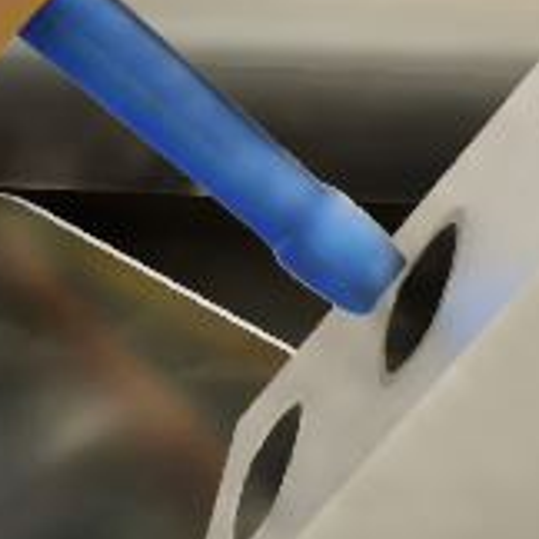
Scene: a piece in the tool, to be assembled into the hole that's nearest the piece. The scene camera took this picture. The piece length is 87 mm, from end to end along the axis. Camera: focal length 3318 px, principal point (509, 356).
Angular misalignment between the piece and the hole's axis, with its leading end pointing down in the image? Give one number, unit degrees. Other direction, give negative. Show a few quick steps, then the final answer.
Leading end at (392, 294)
20 mm back along its center line: (175, 112)
If it were straight, that would be at (143, 161)
The difference has a component of 58.3 px up in the image
At about 14.49 px/mm, that's 58.3 / 14.49 = 4.0 mm
Its back end leans asin(4.0 / 20) = 12° that way, so its leading end points down in the image
Answer: 12
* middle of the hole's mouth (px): (418, 300)
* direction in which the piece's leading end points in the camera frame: [0.74, 0.62, 0.25]
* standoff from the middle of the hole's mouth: 1.9 mm
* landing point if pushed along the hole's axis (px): (414, 306)
